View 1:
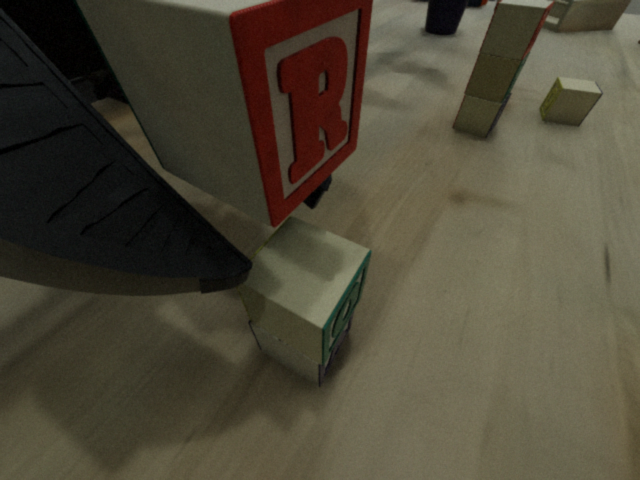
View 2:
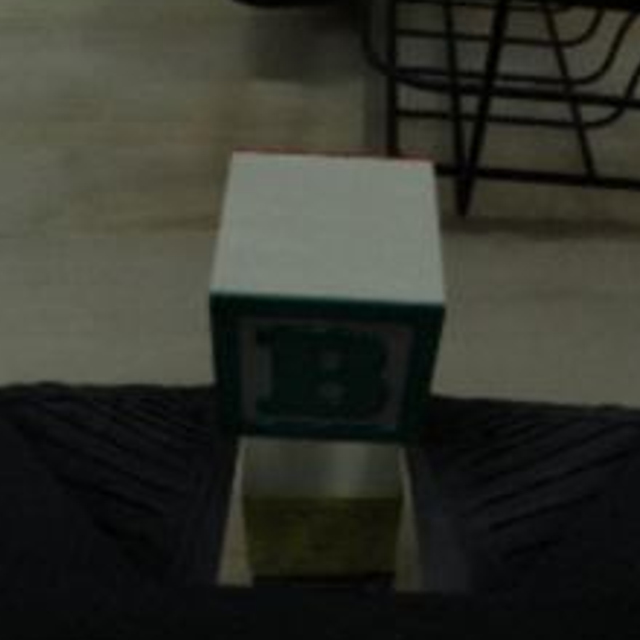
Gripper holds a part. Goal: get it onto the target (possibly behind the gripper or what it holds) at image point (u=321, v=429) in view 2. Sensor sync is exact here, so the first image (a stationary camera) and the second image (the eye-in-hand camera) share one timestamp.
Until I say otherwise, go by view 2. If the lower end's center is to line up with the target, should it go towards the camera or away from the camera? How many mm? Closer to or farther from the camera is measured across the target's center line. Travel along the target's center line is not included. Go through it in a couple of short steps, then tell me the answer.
View 2: lower end at [322, 362], target at [321, 429]
View 1: lower end at [263, 159], target at [304, 263]
Let g be the gap along the axis, d the offset away from view 2's camera, and s the offset to the right in view 2
s ≈ -0.2 mm
In view 2 it looks 10.4 mm out along the axis: 0.58 g + 0.81 d = 10.4
In view 1 it looks 23.1 mm out along the axis: 0.59 g - 0.5 d - 0.64 s = 23.1
Solving: g = 31.0 mm, d = -9.4 mm
Answer: 9.4 mm away
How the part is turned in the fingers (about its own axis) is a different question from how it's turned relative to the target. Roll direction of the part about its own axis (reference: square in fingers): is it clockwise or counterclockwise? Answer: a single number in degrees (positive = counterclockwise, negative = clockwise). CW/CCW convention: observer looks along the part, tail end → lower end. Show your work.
Across its lower end, its midline runs from [228, 357] to [415, 366]
Square in the fingers, that would run from [228, 358] to [415, 365]
So it's rolled about 1° clockwise
Answer: -1
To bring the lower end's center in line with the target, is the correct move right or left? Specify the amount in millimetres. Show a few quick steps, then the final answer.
Lower end at [322, 362], target at [321, 429]
Gap along the axis ≈ 31.0 mm
Pushed straight on, it lands at [319, 471]
Its miss has a component of 1.0 px left
Scale that way ≈ 5.47 px/mm
Offset = 1.0 / 5.47 = 0.2 mm
Answer: 0.2 mm right
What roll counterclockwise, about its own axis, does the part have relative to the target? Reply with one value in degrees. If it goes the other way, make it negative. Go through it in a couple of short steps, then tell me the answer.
Across its lower end, its midline runs from [228, 357] to [415, 366]
Matched to the target, that would run from [227, 361] to [415, 363]
So it's rolled about 3° clockwise
Answer: -3
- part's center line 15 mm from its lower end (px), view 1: [250, 86]
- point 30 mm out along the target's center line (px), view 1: [299, 178]
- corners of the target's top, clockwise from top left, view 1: [290, 214], [373, 249], [324, 331], [230, 277]
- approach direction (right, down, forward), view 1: [0.00, 0.65, 0.76]
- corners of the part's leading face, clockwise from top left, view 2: [237, 288], [412, 297], [419, 445], [218, 435]
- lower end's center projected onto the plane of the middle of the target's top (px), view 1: [279, 248]
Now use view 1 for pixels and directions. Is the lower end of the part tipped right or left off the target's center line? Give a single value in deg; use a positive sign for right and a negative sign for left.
1
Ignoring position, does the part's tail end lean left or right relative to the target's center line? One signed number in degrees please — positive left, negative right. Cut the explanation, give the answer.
1
